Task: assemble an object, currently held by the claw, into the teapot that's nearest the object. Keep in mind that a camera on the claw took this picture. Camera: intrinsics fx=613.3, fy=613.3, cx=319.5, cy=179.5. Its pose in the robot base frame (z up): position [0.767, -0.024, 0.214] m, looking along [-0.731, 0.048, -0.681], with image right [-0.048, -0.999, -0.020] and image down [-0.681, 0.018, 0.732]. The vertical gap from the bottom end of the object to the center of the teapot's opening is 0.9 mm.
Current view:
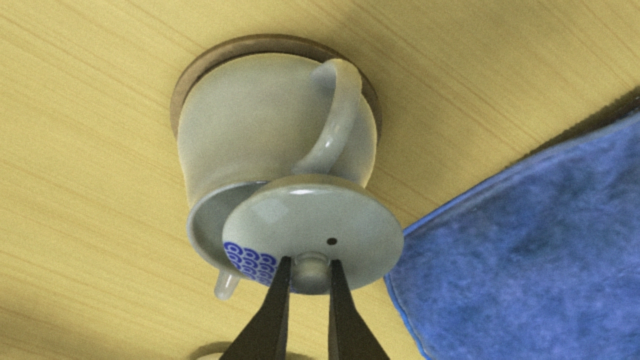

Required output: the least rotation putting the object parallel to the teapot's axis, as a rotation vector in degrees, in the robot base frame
[0, 0, 0]
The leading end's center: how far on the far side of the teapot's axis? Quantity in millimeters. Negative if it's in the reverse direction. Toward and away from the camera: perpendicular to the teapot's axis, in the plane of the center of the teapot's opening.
-12.8
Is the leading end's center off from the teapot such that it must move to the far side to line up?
yes
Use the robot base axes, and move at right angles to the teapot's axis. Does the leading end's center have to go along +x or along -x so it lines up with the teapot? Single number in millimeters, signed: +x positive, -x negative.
-10.7
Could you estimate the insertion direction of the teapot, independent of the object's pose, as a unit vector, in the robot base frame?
[0.00, 0.00, -1.00]
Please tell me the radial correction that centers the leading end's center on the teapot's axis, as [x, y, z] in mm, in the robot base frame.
[-10.7, 17.5, 0.0]
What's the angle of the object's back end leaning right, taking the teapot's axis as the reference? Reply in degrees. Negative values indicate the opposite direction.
0
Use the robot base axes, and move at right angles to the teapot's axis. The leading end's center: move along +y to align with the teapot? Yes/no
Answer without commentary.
yes
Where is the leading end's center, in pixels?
[313, 220]
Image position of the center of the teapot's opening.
[269, 237]
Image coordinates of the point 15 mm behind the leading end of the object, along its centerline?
[312, 254]
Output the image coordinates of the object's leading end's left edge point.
[242, 215]
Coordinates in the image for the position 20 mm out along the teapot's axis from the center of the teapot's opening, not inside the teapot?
[264, 281]
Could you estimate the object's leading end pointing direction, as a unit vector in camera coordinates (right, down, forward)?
[0.02, -0.74, 0.68]
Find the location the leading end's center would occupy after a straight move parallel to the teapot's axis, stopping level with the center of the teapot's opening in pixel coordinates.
[313, 218]
